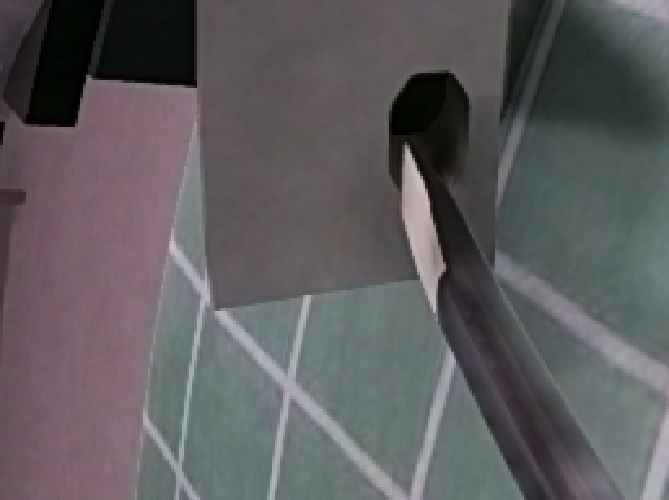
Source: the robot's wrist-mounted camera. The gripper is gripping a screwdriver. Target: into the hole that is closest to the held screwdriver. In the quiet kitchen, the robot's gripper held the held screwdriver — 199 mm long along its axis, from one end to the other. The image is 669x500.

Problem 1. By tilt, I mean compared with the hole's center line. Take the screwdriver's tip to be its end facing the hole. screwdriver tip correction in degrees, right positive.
5
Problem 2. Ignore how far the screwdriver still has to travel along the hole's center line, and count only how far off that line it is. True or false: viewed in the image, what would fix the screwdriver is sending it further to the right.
True
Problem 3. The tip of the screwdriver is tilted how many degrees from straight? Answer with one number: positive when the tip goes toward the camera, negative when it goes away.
+4°
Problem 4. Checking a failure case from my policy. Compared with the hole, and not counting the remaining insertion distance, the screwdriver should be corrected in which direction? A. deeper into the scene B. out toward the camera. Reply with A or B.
B
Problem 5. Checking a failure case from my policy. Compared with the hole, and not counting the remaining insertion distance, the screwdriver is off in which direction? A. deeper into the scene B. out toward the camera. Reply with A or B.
A
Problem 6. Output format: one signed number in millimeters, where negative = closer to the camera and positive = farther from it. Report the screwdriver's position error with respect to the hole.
2.2
